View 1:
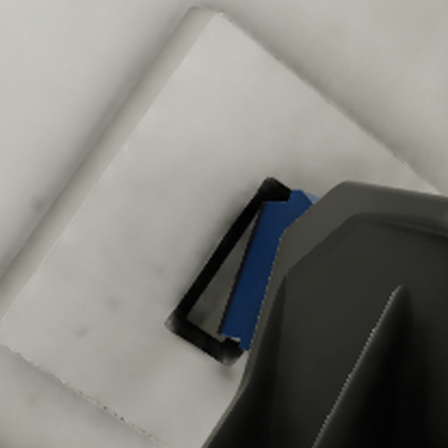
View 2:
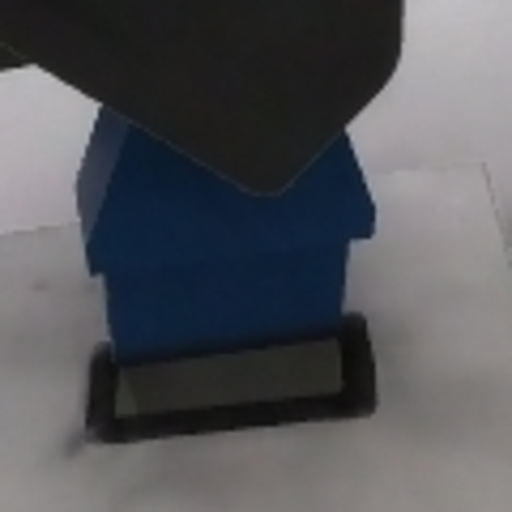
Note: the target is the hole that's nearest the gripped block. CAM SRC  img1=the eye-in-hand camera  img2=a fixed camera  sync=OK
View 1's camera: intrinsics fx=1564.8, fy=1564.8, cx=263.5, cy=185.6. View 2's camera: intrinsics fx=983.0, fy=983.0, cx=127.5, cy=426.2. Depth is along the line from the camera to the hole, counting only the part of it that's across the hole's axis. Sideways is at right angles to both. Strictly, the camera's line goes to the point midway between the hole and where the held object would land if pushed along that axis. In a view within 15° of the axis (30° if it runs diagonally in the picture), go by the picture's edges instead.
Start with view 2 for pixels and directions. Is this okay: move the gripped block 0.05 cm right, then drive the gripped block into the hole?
Not yet. That move goes the wrong way. Tilt the gripped block's tail end 9.8° left and 4.1° to the near side, pivoting on its leading end. Twist it 12.2° clockwise, as seen from its tail end. Move the gripped block 0.05 cm left. Then push it straight in.
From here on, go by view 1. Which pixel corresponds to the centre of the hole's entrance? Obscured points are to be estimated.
(246,271)
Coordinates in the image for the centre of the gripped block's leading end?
(260,274)
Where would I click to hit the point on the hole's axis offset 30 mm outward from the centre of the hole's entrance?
(356,335)
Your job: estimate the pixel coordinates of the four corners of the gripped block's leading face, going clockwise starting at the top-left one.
(262,200), (302,217), (258,348), (216,333)
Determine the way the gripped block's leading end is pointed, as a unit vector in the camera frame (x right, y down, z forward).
[-0.44, -0.01, 0.90]
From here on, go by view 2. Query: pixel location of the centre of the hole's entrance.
(224,373)
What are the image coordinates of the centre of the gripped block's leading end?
(221,329)
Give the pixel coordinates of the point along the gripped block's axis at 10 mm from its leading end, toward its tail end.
(219,223)
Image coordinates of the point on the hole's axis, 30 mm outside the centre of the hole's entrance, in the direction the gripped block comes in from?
(145,44)
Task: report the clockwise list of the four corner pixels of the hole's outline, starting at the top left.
(117,356), (336,329), (343,393), (110,417)
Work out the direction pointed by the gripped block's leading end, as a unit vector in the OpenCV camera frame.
[0.07, 0.72, 0.69]
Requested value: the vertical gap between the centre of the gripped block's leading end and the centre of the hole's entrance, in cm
0.45 cm
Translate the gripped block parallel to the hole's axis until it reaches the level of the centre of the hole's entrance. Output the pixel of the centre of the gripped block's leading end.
(229,368)
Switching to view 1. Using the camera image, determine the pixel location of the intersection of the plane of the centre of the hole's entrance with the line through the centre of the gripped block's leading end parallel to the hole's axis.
(245,266)
